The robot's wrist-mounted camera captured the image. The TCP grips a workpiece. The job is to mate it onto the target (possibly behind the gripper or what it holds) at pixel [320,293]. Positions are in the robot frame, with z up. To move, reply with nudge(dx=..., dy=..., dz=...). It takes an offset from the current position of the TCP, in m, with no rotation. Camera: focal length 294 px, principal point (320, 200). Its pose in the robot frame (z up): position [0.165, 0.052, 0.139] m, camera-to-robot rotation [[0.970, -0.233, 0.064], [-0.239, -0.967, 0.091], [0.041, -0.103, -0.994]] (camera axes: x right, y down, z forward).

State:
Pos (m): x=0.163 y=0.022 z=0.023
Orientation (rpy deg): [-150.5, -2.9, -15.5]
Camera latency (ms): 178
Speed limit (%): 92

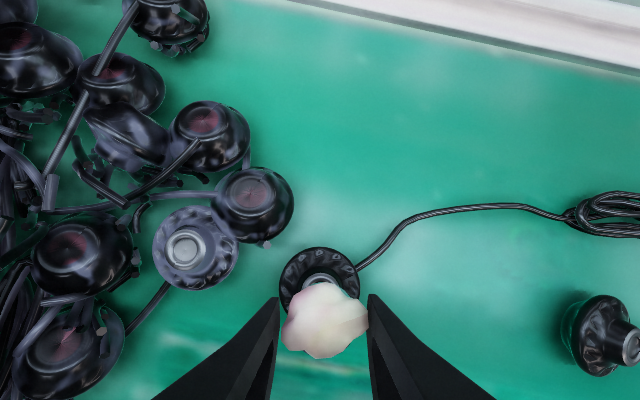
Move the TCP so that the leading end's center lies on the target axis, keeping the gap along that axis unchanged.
nudge(dx=0.001, dy=0.004, dz=0.000)
